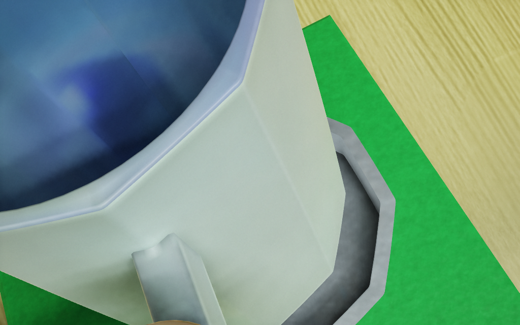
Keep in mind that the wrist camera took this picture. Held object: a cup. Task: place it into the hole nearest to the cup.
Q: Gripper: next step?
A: Swing the cup's tail end 3° right, pivoting on its leading end. Move the cup 7.3 mm right. Then slide it straight in.

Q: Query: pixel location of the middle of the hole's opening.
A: (246, 225)

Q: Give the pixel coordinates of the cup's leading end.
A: (220, 217)

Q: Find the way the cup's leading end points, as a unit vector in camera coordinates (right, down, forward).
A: [0.24, 0.43, 0.87]

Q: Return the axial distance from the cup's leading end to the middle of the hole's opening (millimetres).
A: 5.8 mm

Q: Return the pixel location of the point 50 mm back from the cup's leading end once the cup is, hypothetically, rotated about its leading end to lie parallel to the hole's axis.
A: (169, 152)

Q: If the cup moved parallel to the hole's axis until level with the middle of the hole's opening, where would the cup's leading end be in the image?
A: (224, 223)
